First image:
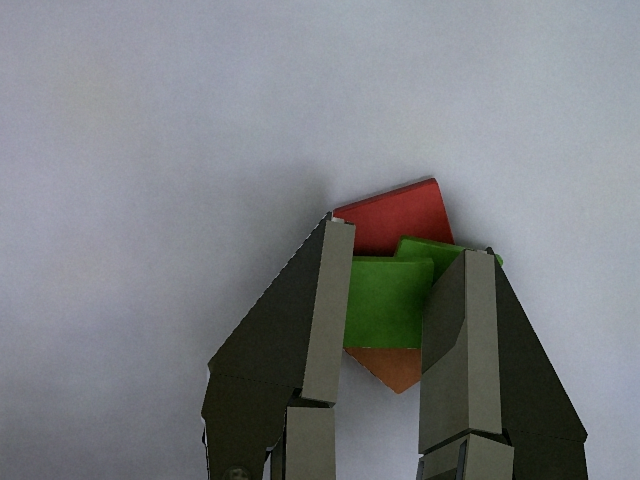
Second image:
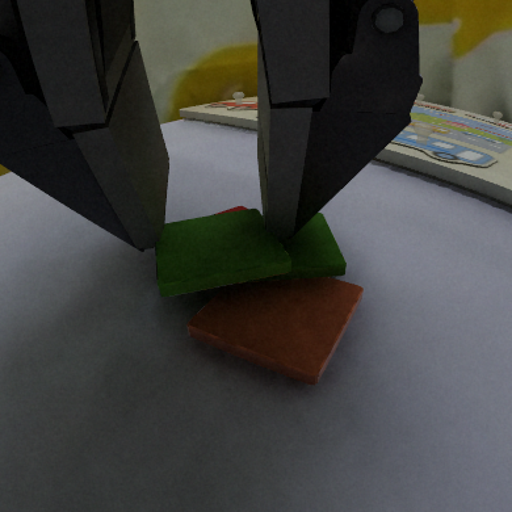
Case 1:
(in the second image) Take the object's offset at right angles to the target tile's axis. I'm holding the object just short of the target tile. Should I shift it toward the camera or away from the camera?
I should shift it away from the camera.
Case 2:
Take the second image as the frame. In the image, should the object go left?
No
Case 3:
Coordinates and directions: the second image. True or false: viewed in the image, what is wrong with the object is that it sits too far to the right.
False
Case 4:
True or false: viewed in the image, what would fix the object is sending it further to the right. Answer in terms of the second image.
True
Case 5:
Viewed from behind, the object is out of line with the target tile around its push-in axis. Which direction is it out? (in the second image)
Counterclockwise
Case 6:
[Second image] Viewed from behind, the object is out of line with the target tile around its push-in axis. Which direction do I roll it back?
Clockwise
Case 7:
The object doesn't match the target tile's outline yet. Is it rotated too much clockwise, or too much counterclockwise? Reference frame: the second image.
It's rotated too much counterclockwise.
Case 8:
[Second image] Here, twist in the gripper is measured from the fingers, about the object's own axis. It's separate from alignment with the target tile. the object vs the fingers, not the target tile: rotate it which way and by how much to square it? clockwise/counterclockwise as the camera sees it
clockwise, 12°
